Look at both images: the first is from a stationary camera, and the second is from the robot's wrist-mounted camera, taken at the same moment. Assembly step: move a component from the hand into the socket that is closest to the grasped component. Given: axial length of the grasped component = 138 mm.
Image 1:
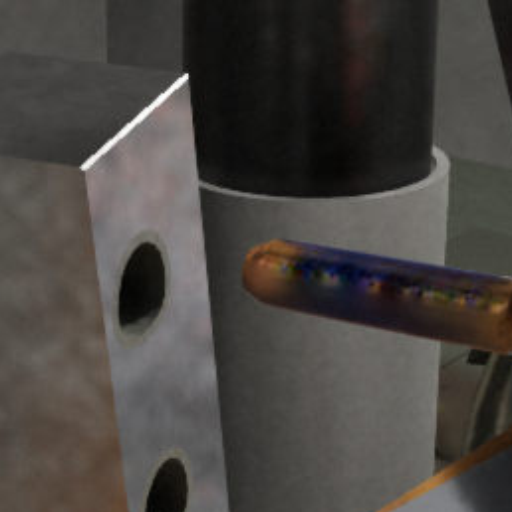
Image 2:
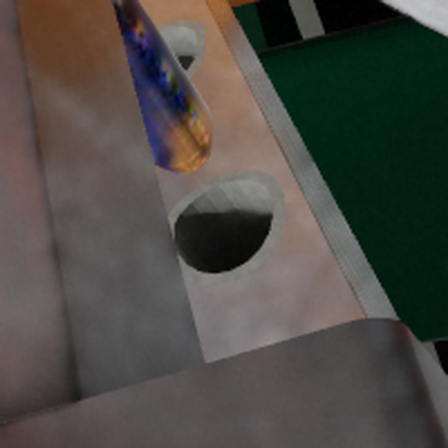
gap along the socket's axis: 24.3 mm
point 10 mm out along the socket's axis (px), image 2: (190, 181)
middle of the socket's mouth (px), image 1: (142, 292)
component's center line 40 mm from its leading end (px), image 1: (478, 314)

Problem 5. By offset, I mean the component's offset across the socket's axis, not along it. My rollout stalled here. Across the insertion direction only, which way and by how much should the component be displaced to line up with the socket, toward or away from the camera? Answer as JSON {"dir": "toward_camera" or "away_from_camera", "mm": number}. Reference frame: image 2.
{"dir": "away_from_camera", "mm": 11.9}
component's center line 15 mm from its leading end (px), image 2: (137, 77)
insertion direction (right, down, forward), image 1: [-0.90, -0.17, 0.41]
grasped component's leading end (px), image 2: (187, 152)
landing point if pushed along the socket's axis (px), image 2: (269, 262)

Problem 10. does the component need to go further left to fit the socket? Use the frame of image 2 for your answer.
yes
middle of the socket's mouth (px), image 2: (222, 223)
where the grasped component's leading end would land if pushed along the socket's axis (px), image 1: (123, 248)
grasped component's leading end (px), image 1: (252, 270)
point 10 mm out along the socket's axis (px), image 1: (193, 301)

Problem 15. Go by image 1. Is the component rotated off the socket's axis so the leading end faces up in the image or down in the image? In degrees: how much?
up, 1.6°

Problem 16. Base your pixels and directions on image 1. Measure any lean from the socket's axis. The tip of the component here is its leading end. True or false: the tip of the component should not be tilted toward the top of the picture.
True
